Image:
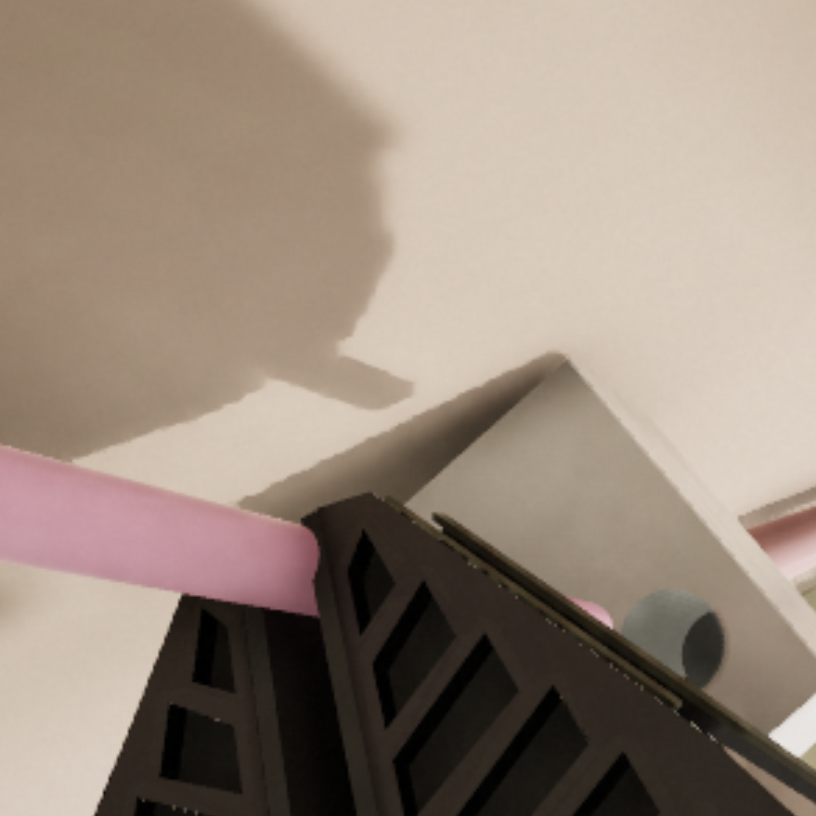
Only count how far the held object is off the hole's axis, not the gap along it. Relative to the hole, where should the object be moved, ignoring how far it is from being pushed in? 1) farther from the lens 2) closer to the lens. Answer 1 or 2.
2

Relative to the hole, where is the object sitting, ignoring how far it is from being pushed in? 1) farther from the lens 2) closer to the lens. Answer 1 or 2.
1

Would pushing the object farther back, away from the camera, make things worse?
Yes

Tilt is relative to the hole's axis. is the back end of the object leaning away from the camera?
yes

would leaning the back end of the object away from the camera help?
no

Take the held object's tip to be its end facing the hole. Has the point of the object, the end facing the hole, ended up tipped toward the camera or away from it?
Toward the camera
